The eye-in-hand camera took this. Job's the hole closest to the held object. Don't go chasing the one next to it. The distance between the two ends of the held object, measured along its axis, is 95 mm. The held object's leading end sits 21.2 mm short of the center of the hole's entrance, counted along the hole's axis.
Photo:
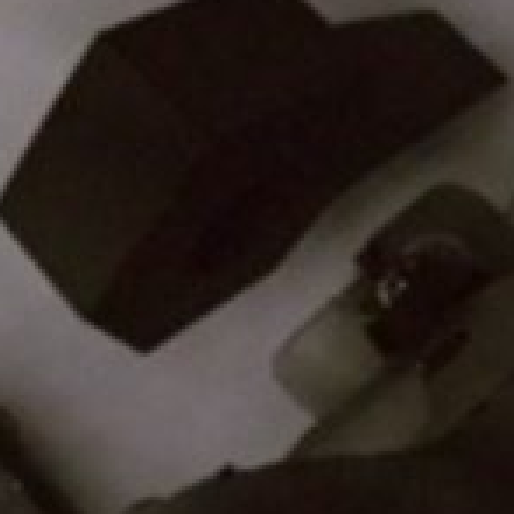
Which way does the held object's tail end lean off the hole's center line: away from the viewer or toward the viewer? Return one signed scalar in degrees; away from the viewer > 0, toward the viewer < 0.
13
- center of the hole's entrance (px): (248, 222)
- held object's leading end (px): (316, 314)
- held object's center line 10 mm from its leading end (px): (353, 353)
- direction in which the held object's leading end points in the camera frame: [-0.68, -0.72, -0.14]
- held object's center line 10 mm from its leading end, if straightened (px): (352, 353)
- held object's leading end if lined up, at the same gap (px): (324, 302)
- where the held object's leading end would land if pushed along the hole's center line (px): (241, 234)
